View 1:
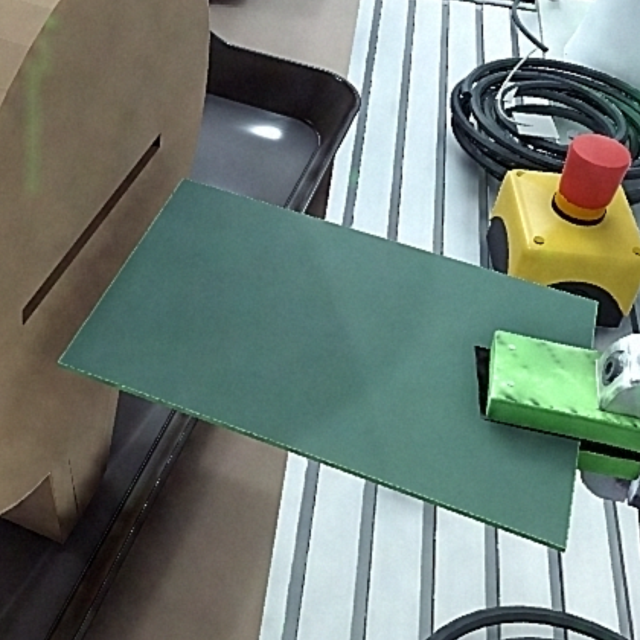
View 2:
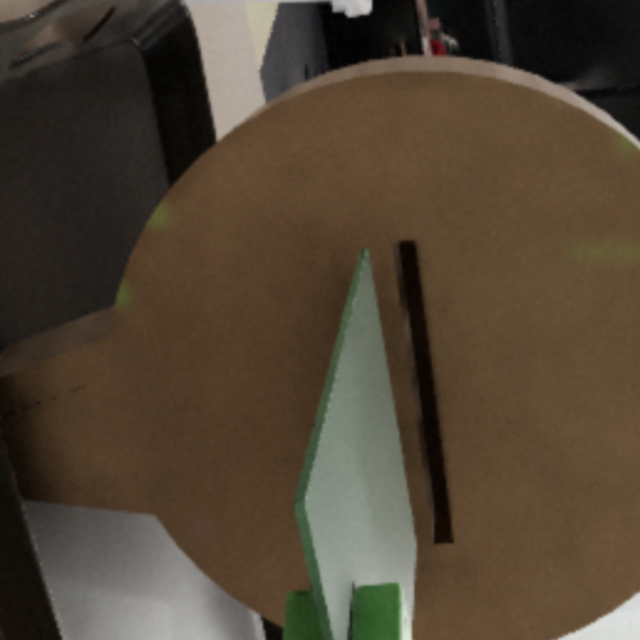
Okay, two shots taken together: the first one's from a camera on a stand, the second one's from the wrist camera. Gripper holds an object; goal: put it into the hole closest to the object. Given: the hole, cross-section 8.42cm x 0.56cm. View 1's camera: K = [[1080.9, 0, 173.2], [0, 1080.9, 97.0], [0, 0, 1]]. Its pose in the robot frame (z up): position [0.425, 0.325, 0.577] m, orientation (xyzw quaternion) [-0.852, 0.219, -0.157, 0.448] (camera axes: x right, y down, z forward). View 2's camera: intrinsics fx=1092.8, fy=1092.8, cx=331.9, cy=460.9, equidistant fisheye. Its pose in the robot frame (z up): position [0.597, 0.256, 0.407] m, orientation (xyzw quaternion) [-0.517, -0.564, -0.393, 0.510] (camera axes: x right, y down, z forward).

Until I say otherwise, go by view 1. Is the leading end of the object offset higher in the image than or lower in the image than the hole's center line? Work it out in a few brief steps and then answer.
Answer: Leading end at (126, 262), hole at (98, 219)
Gap along the axis ≈ 11.0 mm
Pushed straight in, it lands at (90, 249)
Its miss has a component of 31.6 px toward the bottom of the picture
Scale that way ≈ 3.68 px/mm
Offset = 31.6 / 3.68 = 8.6 mm
=> Lower

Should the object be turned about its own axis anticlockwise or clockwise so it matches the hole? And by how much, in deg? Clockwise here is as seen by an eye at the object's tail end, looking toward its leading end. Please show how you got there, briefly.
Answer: Across its leading end, its midline runs from (57, 364) to (182, 180)
Matched to the hole, that would run from (57, 362) to (182, 181)
So it's rolled about 1° anticlockwise
=> 1° clockwise

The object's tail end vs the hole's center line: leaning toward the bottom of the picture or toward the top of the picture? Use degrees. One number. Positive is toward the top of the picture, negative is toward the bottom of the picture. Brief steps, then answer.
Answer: Leading end at (126, 262)
50 mm back along its center line: (302, 320)
If it were straight, that would be at (301, 323)
The difference has a component of 3.1 px toward the top of the picture
At about 3.92 px/mm, that's 3.1 / 3.92 = 0.8 mm
Its tail end leans asin(0.8 / 50) = 1° that way, so its leading end points toward the bottom of the picture
=> 1
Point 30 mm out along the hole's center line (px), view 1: (200, 253)
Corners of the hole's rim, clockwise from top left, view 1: (160, 132), (159, 147), (22, 326), (22, 310)
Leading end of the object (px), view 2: (390, 404)
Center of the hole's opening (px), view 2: (425, 401)
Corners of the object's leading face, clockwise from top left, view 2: (360, 247), (367, 246), (416, 544), (410, 545)
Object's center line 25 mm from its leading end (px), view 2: (385, 450)
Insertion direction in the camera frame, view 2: [0.11, -0.45, 0.89]
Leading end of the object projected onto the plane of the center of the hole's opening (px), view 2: (393, 387)

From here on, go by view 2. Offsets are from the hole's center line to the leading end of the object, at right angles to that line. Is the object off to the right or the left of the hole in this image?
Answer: The left
